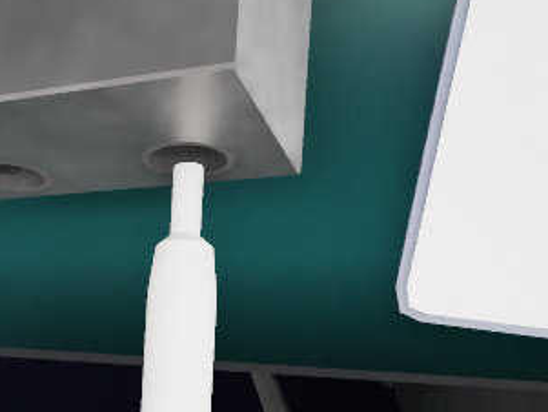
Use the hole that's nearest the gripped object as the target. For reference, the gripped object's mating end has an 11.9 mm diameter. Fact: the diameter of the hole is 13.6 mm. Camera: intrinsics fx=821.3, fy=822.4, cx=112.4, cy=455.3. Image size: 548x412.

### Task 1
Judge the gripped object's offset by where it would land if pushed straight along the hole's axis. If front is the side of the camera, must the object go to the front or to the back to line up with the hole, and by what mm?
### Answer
To the front, 2.1 mm.
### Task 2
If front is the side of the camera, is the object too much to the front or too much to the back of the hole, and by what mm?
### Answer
Too much to the back, 2.1 mm.
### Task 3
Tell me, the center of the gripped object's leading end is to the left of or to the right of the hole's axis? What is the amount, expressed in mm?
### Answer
Right, 0.2 mm
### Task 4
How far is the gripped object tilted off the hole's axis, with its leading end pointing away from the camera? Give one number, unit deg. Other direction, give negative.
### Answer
1
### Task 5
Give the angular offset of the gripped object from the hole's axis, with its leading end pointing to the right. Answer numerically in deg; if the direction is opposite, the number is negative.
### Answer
0
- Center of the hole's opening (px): (187, 160)
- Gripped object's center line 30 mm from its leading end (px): (179, 339)
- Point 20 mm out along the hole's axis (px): (180, 276)
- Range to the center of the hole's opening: 15.0 cm
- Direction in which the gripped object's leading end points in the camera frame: [0.06, -1.00, 0.01]
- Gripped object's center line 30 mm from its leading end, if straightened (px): (178, 339)
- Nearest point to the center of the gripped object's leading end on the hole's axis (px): (187, 163)
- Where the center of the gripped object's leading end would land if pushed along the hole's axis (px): (189, 164)
